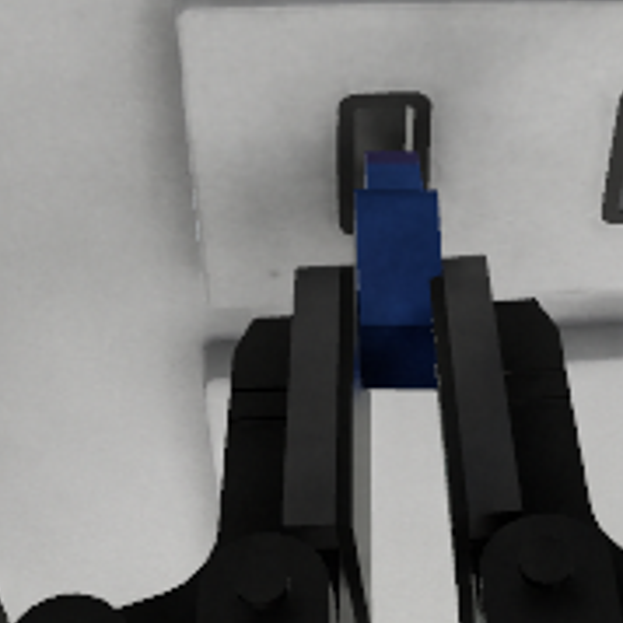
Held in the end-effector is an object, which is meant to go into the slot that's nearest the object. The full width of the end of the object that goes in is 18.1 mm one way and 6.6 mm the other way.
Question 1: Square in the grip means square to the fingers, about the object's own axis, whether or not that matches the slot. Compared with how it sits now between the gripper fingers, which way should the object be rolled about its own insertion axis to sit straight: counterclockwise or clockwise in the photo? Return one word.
counterclockwise

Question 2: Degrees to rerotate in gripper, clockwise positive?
-6°

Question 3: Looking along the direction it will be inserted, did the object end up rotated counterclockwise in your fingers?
No

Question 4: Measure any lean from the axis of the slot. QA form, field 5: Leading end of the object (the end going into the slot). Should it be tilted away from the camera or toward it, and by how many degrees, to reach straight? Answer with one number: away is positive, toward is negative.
-6°

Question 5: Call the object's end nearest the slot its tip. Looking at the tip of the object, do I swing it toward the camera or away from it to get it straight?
Toward

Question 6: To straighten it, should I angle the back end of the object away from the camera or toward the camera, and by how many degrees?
Away from the camera, 6 degrees
